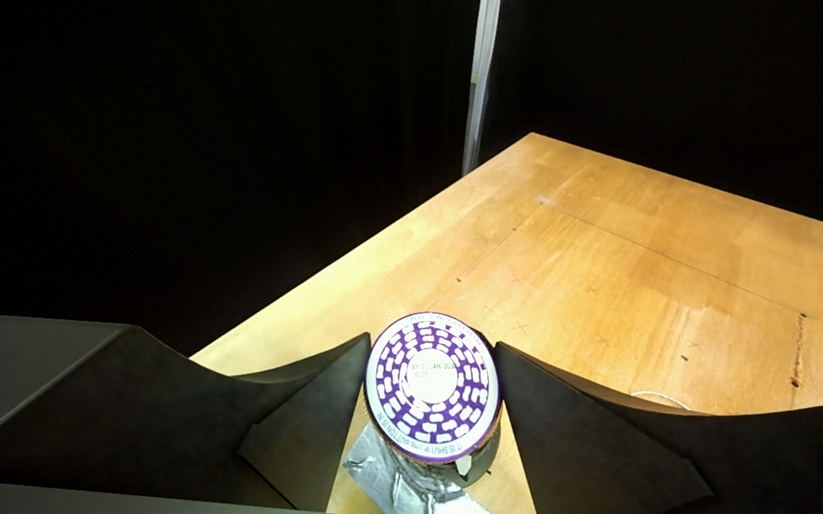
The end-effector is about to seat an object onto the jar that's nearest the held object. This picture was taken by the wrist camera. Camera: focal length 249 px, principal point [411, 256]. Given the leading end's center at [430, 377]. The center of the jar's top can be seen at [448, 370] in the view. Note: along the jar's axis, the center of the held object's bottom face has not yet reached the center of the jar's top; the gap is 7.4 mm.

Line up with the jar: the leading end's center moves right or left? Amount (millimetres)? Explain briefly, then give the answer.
Leading end at [430, 377], jar at [448, 370]
Gap along the axis ≈ 7.4 mm
Pushed straight on, it lands at [430, 381]
Its miss has a component of 18.9 px left
Scale that way ≈ 1.88 px/mm
Offset = 18.9 / 1.88 = 10.1 mm
Final answer: right, 10.1 mm
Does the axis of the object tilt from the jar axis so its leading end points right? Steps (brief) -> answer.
Leading end at [430, 377]
10 mm back along its center line: [432, 372]
If it were straight, that would be at [430, 372]
The difference has a component of 2.2 px right
At about 2.11 px/mm, that's 2.2 / 2.11 = 1.0 mm
Its back end leans asin(1.0 / 10) = 6° that way, so its leading end points left
Final answer: no
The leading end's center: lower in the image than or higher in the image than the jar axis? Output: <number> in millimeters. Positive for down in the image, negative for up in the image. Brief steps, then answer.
Leading end at [430, 377], jar at [448, 370]
Gap along the axis ≈ 7.4 mm
Pushed straight on, it lands at [430, 381]
Its miss has a component of 10.5 px down in the image
Scale that way ≈ 2.01 px/mm
Offset = 10.5 / 2.01 = 5.2 mm
Final answer: +5.2
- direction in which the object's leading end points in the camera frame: [-0.06, 0.61, 0.79]
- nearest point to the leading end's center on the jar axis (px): [449, 366]
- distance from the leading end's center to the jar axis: 11.3 mm
